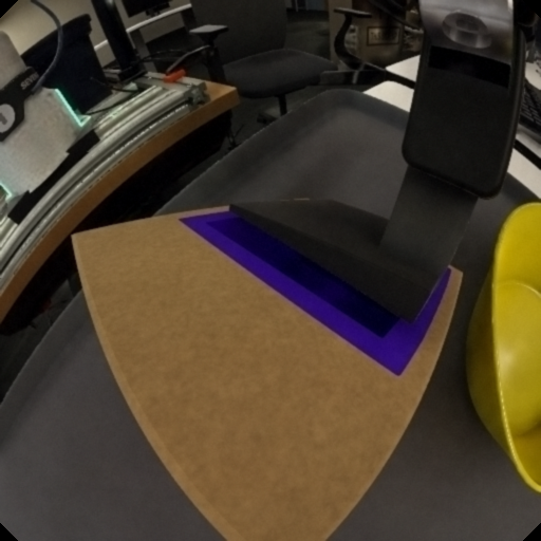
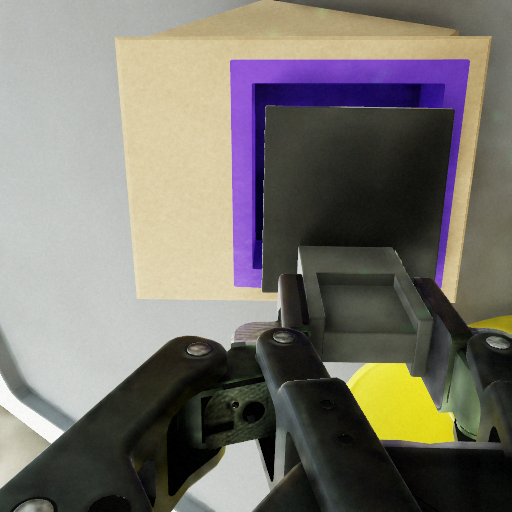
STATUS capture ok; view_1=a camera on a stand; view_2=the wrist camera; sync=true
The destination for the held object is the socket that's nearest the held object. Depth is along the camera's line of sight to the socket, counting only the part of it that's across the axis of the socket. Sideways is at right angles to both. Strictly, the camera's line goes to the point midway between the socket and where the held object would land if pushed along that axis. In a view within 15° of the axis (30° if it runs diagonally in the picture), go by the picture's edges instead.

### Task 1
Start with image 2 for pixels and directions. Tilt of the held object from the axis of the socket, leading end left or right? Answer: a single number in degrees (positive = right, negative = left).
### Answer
-1

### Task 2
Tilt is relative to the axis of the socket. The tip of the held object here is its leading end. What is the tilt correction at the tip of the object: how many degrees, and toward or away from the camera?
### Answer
2° away from the camera

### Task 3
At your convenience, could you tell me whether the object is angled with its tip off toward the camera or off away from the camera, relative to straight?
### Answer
Toward

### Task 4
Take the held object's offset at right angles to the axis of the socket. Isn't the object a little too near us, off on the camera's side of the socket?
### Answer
No

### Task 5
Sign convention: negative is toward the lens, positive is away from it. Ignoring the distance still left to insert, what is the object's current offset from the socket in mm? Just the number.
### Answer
6
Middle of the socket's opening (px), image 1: (335,244)
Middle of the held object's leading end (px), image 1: (355,238)
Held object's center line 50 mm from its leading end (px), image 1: (399,91)
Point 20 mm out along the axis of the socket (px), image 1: (351,187)
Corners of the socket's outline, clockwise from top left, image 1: (204,222), (313,207), (436,266), (384,339)
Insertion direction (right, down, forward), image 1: [-0.16, 0.85, 0.50]
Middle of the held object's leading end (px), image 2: (351,201)
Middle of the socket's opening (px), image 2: (342,182)
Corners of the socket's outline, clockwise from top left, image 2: (251,83), (445,83), (424,272), (252,270)
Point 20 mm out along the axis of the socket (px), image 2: (349,198)
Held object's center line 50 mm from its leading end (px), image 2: (380,260)
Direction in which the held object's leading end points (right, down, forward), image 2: [0.01, -0.39, 0.92]
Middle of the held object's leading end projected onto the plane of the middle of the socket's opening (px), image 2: (349,197)
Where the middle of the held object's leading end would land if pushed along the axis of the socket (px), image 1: (351,249)

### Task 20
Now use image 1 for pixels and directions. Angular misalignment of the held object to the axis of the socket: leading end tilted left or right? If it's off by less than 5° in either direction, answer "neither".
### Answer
neither

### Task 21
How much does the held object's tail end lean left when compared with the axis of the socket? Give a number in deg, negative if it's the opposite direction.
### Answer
-2
